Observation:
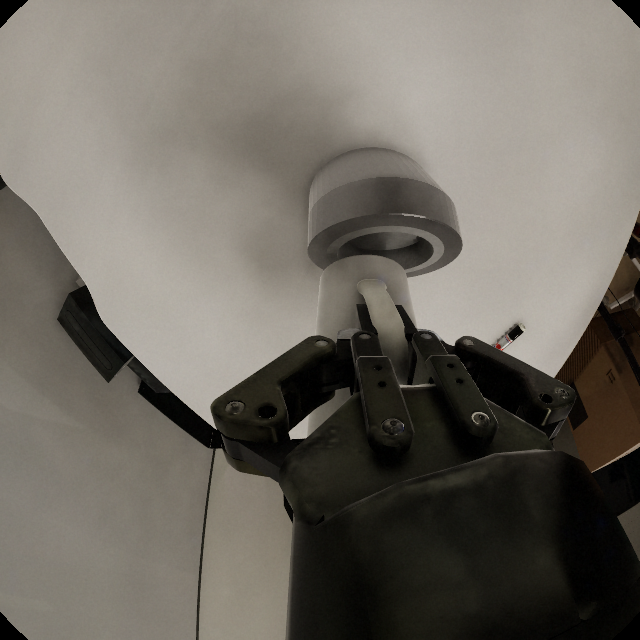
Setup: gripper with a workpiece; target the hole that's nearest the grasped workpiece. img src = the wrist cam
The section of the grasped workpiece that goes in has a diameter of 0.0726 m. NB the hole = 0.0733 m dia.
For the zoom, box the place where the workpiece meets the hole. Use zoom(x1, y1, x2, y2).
zoom(240, 140, 490, 390)
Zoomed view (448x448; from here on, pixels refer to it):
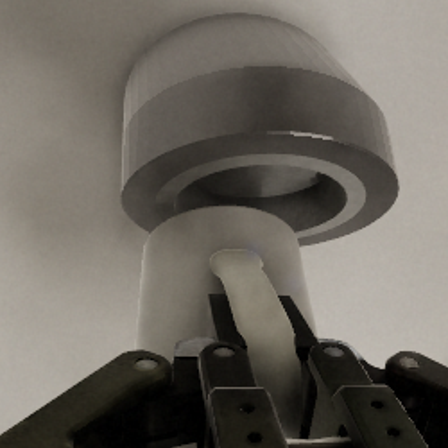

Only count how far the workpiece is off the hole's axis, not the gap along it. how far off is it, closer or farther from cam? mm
farther, 20.7 mm

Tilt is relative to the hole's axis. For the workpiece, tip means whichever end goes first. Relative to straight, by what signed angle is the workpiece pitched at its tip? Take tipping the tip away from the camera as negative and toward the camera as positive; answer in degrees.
-12°

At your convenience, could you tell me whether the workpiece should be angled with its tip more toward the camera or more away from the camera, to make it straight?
Toward

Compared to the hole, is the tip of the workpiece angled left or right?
Left.

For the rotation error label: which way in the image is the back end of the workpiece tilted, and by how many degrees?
Right, 2°
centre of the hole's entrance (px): (260,206)
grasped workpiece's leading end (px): (221,250)
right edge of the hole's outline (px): (346,203)
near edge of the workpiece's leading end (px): (215,204)
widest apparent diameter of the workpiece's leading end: 154 px
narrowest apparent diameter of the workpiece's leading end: 83 px
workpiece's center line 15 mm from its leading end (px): (222,279)
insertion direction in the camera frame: [0.01, -0.98, 0.20]
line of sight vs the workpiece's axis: 58°
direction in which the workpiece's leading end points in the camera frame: [0.01, -0.91, 0.41]
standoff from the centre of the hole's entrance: 12.1 mm
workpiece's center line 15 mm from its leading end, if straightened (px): (221,282)
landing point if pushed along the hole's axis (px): (220,225)
